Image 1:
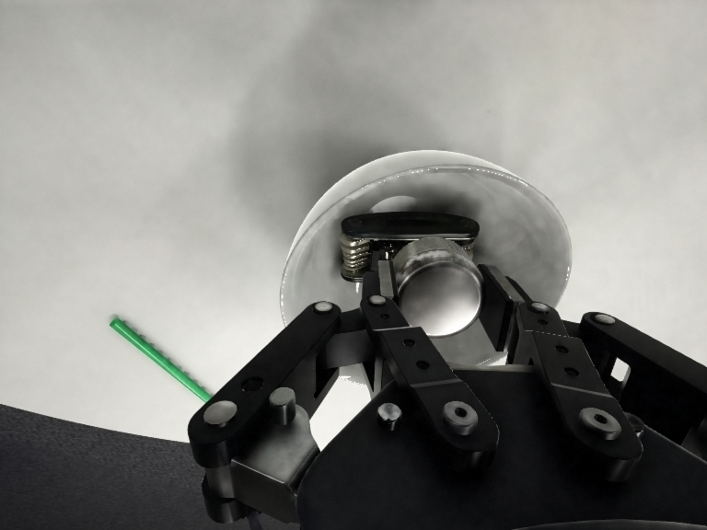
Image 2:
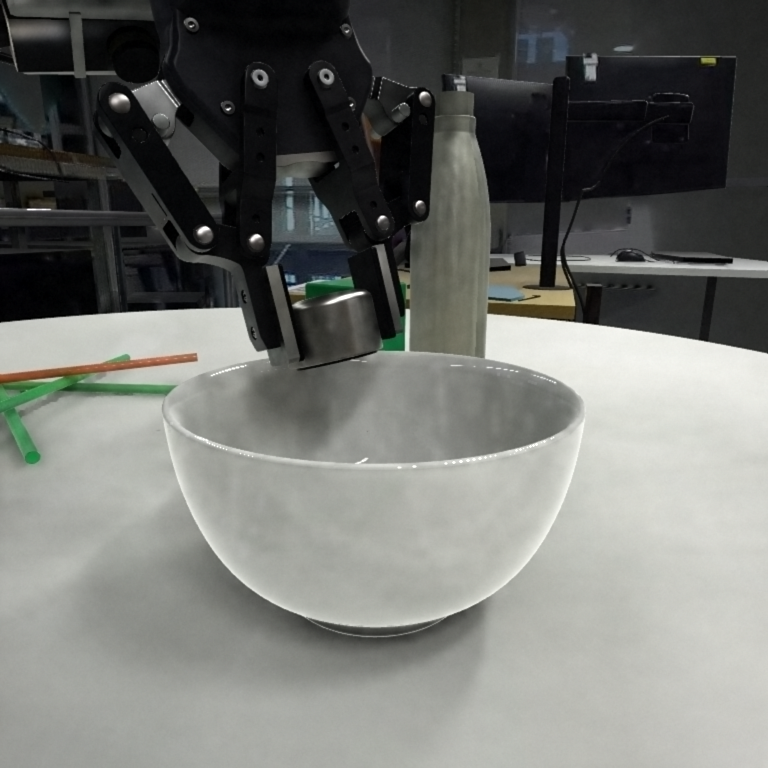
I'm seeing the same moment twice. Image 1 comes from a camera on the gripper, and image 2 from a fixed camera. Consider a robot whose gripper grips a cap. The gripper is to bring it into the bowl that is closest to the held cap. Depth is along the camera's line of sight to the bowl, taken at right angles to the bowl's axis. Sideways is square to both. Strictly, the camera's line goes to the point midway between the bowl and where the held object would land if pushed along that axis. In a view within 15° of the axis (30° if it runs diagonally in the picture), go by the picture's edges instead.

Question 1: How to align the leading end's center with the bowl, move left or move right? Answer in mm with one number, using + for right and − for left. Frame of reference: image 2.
14.7

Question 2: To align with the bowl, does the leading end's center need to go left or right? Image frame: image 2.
right

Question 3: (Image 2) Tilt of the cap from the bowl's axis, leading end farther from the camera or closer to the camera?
closer

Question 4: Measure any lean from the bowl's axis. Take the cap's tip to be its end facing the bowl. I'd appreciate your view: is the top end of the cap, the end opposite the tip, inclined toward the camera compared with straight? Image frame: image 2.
No

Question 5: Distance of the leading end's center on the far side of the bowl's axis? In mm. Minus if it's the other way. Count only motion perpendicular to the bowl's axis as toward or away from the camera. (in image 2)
20.1

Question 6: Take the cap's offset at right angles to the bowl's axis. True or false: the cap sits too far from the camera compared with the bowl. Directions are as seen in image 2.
True

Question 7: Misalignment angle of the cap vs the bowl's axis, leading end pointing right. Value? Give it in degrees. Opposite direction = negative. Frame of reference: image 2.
13

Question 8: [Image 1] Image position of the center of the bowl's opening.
(425, 302)

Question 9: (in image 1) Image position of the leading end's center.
(429, 275)

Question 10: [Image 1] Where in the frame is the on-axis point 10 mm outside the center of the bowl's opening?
(429, 315)

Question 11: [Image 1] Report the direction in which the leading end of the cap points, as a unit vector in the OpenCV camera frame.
[0.03, -0.39, 0.92]

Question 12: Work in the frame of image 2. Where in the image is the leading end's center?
(337, 361)

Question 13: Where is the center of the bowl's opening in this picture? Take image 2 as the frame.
(374, 391)

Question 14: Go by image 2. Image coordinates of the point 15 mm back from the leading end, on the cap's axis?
(328, 325)

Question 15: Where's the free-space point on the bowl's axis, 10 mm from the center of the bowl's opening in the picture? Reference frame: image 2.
(374, 365)

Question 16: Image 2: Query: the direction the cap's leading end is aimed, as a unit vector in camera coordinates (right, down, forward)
[0.22, 0.97, 0.10]

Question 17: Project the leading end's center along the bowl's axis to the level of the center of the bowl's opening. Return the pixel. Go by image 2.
(337, 378)

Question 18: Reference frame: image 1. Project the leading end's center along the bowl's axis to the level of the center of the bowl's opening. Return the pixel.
(425, 265)

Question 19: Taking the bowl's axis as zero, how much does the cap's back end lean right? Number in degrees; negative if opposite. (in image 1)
-1
